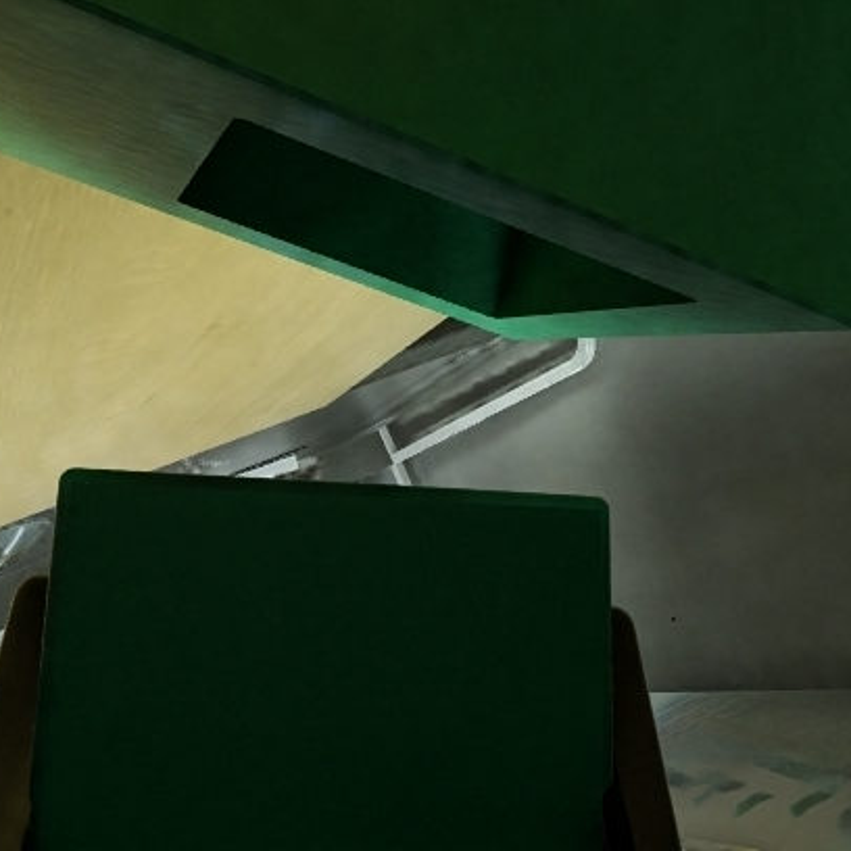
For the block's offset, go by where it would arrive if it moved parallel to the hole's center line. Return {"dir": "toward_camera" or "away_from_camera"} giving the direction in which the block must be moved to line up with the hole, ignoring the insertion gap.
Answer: {"dir": "away_from_camera"}
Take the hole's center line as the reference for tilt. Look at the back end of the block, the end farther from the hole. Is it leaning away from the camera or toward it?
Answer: Toward it
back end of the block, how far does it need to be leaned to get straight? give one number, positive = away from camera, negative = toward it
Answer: +7°
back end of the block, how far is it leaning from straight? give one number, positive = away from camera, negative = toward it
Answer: -7°
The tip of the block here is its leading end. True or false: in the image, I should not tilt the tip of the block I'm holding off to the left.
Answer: True
